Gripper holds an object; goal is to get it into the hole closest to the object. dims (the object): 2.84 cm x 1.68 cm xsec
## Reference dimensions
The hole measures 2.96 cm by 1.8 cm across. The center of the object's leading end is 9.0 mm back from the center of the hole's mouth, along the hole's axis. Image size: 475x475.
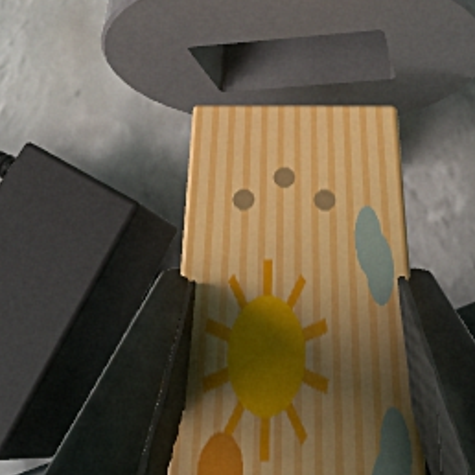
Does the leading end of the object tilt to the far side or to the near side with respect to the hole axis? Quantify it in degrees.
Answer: near side, 5°

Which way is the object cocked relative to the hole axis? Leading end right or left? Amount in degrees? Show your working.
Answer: Leading end at (295, 120)
30 mm back along its center line: (295, 362)
If it were straight, that would be at (294, 362)
The difference has a component of 0.7 px right
At about 8.05 px/mm, that's 0.7 / 8.05 = 0.1 mm
Its rear end leans asin(0.1 / 30) = 0° that way
So: 0°

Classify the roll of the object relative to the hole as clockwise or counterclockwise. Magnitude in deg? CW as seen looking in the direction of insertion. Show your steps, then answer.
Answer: Across its leading end, its midline runs from (199, 120) to (390, 120)
Matched to the hole, that would run from (203, 125) to (391, 115)
So it's rolled about 12° clockwise
So: clockwise, 12°

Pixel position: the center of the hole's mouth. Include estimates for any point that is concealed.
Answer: (295, 63)

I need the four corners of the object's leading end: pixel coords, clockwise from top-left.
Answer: (192, 103), (397, 104), (384, 134), (205, 134)

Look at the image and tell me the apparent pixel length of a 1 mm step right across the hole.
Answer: 6.4

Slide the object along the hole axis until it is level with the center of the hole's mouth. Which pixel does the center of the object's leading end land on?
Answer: (295, 63)

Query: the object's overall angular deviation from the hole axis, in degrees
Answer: 5°
